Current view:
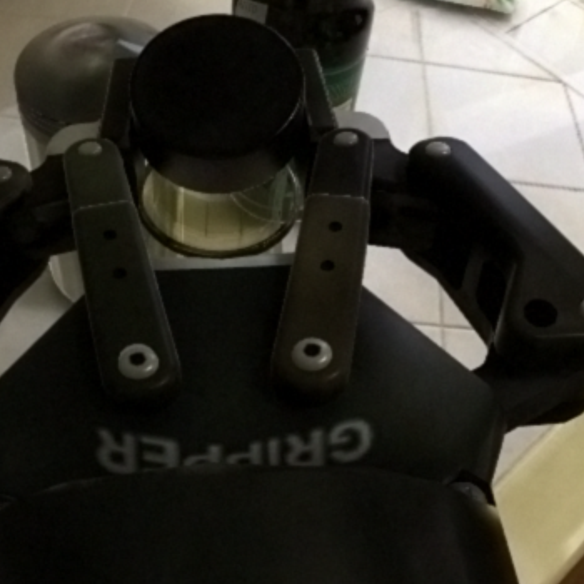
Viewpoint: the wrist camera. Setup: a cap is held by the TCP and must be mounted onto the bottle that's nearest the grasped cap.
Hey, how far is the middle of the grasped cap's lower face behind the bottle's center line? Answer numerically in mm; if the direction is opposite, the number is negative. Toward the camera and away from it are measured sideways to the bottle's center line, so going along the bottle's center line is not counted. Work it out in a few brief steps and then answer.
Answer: Bottom at (218, 118), bottle at (219, 153)
Gap along the axis ≈ 12.0 mm
Pushed straight on, it lands at (217, 153)
Its miss has a component of 0.2 px away from the viewer
Scale that way ≈ 2.85 px/mm
Offset = 0.2 / 2.85 = 0.1 mm
=> 0.1
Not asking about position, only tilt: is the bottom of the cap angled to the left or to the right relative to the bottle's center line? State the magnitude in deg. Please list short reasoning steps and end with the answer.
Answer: Bottom at (218, 118)
10 mm back along its center line: (217, 95)
If it were straight, that would be at (220, 86)
The difference has a component of 2.1 px to the left
At about 4.38 px/mm, that's 2.1 / 4.38 = 0.5 mm
Its back end leans asin(0.5 / 10) = 3° that way, so its bottom points to the right
=> right, 3 deg
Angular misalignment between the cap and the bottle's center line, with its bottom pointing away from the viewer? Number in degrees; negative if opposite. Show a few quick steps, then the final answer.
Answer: If it were straight, the cap would be seen about 47° from end-on
It's seen about 32° from end-on
Its back end leans 47 - 32 = 15° toward the viewer, so its bottom points away from the viewer
=> 15
